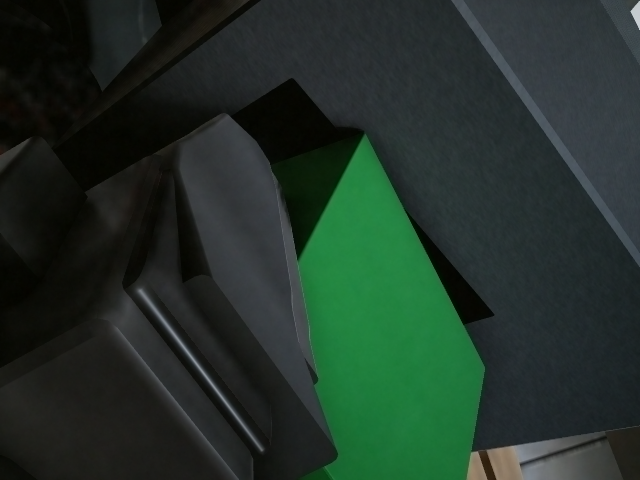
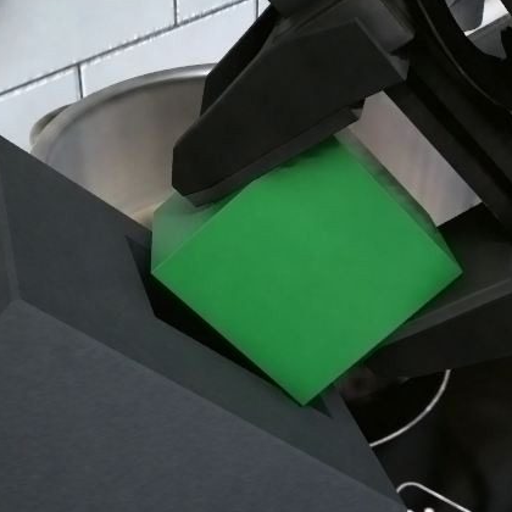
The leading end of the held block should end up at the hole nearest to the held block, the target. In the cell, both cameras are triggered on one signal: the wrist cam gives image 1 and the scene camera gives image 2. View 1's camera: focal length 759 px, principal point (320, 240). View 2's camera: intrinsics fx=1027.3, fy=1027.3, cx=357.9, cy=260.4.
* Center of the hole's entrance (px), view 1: (312, 245)
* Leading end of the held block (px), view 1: (339, 281)
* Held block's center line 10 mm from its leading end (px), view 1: (318, 331)
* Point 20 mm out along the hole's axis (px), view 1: (260, 361)
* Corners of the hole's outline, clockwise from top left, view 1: (135, 176), (292, 77), (495, 315), (327, 363)
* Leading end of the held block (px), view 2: (226, 307)
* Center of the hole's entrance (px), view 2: (228, 326)
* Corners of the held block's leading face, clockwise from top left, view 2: (152, 211), (288, 335), (303, 407), (149, 273)
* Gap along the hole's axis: 3.7 mm
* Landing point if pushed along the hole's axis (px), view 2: (213, 322)
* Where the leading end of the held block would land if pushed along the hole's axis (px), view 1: (347, 261)
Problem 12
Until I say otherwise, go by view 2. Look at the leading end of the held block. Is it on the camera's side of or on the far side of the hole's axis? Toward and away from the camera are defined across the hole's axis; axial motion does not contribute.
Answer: Camera's side
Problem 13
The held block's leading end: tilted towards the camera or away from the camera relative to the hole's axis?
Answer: Away
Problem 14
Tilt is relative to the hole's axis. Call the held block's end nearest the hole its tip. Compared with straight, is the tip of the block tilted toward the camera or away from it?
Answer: The tip is tilted 2° away from the camera.
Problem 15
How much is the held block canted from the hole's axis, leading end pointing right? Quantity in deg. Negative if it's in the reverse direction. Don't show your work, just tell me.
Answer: -8
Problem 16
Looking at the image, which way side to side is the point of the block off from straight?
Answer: Left
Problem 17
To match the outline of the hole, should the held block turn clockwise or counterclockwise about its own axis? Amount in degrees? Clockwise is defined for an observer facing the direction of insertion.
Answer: 10° counterclockwise
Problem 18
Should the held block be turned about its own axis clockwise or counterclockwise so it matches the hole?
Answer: Counterclockwise
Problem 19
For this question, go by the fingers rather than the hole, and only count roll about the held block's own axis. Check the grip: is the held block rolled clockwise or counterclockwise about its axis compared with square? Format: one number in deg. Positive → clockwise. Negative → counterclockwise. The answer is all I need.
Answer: 2
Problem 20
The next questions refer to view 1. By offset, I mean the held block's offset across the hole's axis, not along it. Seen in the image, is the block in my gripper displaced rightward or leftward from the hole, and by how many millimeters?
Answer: Rightward, 5.2 mm
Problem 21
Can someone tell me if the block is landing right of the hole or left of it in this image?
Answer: It's landing right of it.
